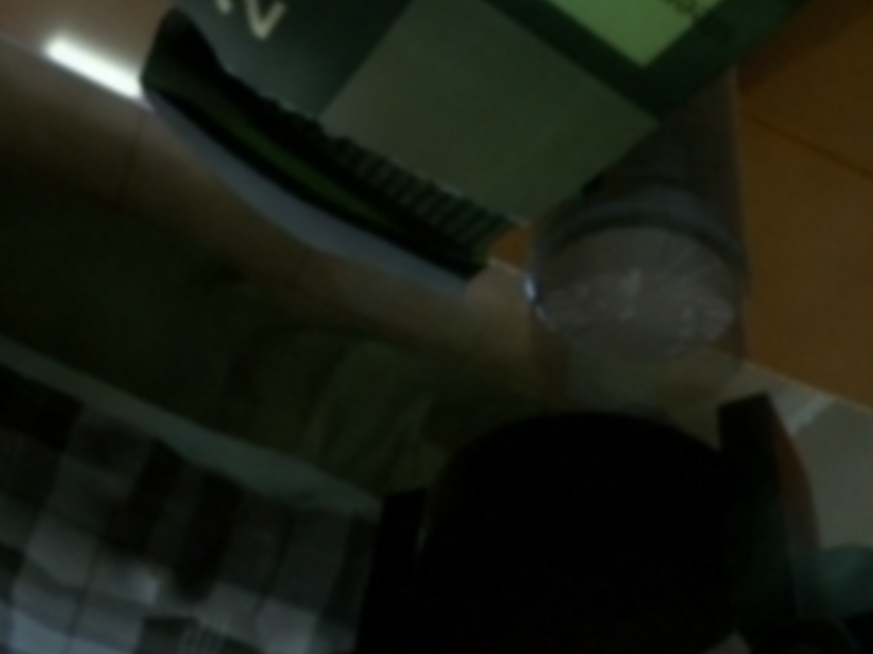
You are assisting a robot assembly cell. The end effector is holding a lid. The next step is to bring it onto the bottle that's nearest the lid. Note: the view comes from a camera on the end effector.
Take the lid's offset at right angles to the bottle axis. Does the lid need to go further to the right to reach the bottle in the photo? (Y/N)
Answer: Y
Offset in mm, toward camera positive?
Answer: 17.1 mm
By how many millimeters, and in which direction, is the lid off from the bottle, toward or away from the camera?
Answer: 17.1 mm toward the camera
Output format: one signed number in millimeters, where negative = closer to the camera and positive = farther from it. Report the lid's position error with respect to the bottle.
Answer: -17.1
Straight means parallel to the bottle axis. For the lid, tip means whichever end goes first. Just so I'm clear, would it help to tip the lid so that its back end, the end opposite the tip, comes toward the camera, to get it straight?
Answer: No
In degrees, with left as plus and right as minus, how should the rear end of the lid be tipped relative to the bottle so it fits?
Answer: +2°
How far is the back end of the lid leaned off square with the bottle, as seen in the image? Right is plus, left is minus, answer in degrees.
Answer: 2°
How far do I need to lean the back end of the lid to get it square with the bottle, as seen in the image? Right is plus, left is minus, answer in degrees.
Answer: -2°
